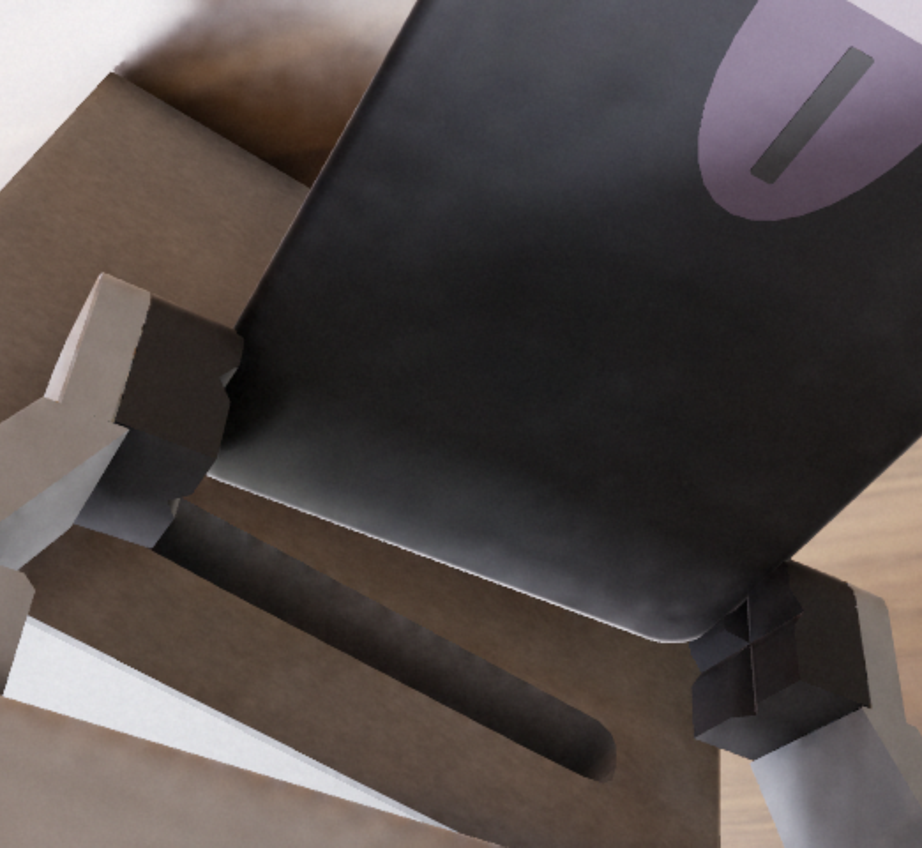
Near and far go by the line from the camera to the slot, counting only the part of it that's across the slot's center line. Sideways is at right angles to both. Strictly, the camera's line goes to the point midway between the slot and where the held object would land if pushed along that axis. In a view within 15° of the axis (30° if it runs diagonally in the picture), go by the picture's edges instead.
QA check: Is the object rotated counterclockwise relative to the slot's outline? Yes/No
Yes
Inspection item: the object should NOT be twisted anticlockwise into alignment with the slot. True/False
True
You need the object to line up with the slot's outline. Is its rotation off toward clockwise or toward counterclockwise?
It's off toward counterclockwise.
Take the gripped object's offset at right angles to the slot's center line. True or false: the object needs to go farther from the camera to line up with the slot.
True
